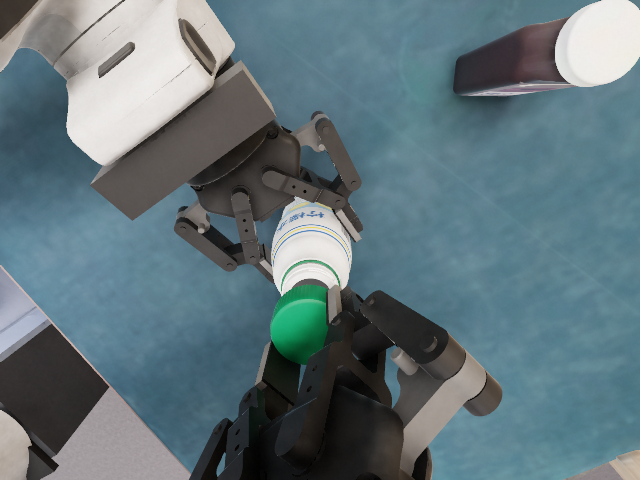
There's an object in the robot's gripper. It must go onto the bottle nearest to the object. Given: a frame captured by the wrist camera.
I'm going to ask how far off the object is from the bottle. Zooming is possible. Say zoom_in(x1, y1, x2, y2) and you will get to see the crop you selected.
zoom_in(250, 240, 390, 380)
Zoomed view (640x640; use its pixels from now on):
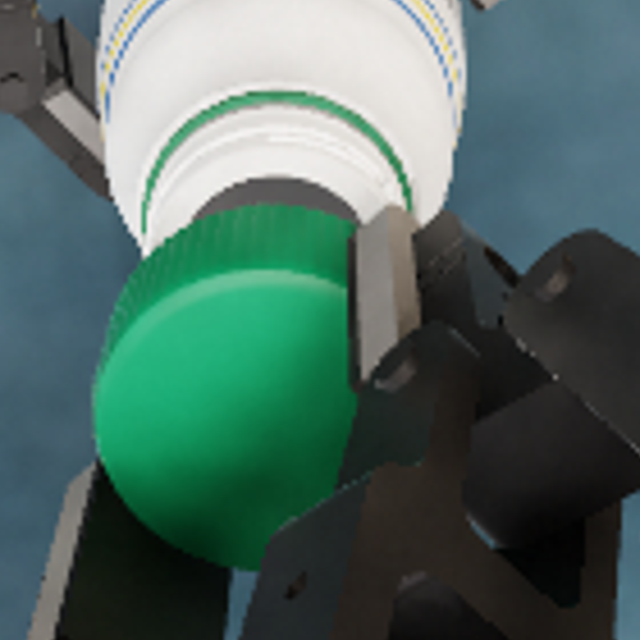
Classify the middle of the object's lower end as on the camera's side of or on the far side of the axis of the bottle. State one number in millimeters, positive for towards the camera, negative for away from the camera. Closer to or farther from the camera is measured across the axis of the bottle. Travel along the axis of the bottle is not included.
-7
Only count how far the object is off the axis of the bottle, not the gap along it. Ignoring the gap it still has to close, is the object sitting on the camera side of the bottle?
No
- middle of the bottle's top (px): [276, 267]
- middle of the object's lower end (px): [274, 355]
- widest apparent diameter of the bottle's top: 262 px
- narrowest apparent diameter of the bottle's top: 235 px
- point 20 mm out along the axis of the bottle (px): [274, 342]
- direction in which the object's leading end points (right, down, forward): [0.03, -0.30, 0.95]
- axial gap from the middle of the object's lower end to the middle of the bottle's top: 11 mm
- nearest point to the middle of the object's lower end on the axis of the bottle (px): [275, 308]
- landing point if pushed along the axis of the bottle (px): [275, 312]
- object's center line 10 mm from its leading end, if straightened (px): [273, 397]
